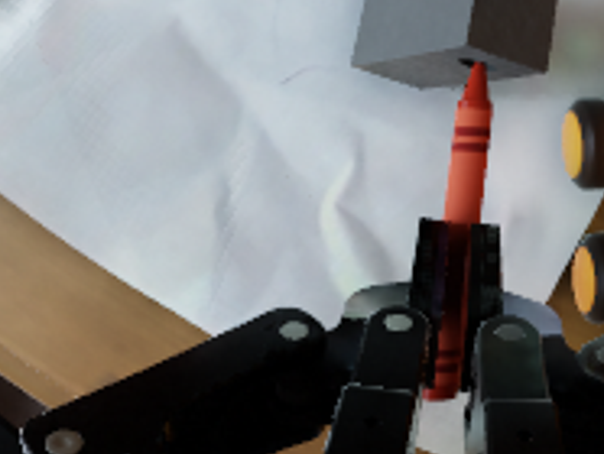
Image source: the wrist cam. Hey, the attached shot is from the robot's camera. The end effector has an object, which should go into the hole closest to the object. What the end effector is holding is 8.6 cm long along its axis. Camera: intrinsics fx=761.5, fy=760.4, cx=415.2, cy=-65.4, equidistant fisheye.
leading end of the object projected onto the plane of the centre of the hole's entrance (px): (480, 58)
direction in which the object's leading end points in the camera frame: [0.12, -0.93, 0.35]
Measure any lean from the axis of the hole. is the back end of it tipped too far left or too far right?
right
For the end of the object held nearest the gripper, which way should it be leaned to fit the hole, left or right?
left
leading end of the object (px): (479, 63)
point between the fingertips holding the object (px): (456, 254)
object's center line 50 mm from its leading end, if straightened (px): (444, 257)
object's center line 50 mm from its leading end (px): (457, 259)
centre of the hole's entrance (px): (478, 65)
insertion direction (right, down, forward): [0.19, -0.90, 0.38]
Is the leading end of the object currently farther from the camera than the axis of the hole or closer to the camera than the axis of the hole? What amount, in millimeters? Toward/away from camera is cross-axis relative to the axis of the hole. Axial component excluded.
Unclear from this view: probably between 12.0 mm closer and 4.0 mm farther. I'd look again from closer, or from another side.
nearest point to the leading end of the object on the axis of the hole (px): (477, 69)
